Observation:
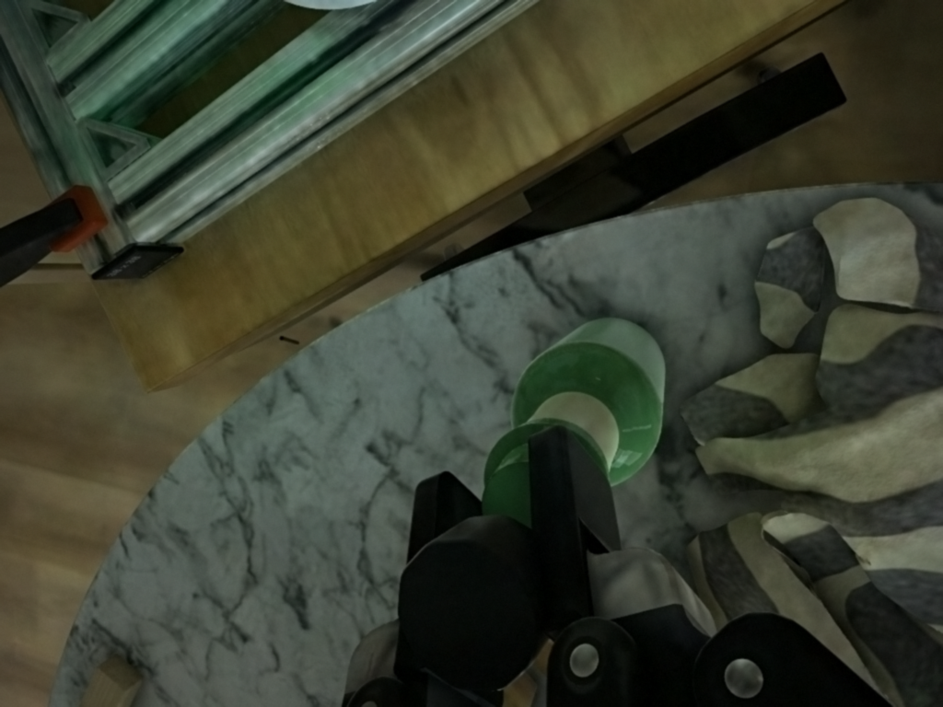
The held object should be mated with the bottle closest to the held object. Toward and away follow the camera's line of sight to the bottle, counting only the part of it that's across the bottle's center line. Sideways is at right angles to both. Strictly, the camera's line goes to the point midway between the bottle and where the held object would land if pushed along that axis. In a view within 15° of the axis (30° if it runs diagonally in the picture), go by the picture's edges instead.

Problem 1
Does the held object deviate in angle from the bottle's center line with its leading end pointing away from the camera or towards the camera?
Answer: Away
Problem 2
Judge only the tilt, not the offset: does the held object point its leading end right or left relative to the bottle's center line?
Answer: Right
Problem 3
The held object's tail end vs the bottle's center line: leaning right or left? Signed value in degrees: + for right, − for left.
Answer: -8.4
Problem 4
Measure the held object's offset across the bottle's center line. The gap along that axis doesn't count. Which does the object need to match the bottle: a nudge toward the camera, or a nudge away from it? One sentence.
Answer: It needs a nudge toward the camera.
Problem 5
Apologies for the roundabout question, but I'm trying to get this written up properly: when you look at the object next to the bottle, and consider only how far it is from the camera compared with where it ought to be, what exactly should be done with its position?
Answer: Move it closer to the camera
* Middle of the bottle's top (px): (529, 511)
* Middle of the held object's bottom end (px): (500, 580)
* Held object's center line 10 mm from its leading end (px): (475, 605)
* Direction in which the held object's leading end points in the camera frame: [0.41, -0.04, 0.91]
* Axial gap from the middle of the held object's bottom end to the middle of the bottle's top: 22.2 mm
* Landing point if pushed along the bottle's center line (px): (529, 527)
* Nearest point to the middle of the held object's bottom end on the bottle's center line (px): (500, 561)
